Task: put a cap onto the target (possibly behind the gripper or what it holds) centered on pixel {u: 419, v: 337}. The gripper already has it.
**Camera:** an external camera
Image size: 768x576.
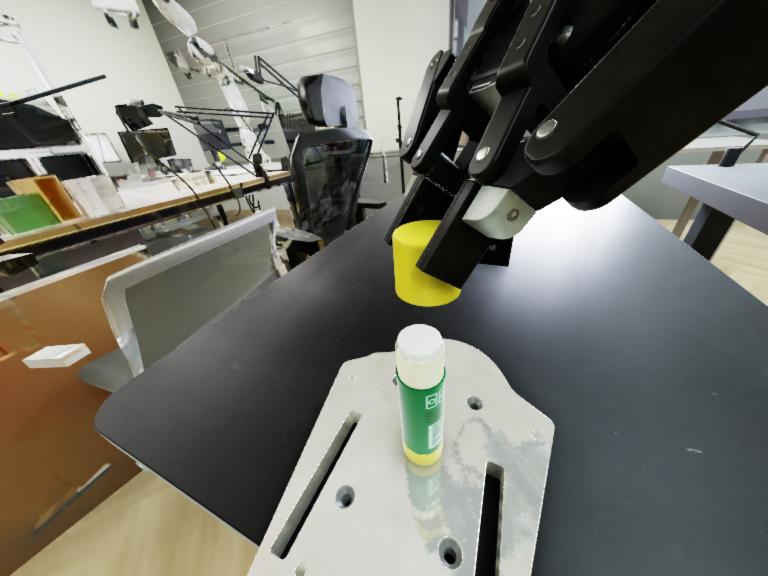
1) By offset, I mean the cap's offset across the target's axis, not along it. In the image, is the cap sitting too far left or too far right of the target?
Right

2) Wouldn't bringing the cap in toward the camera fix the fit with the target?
Yes
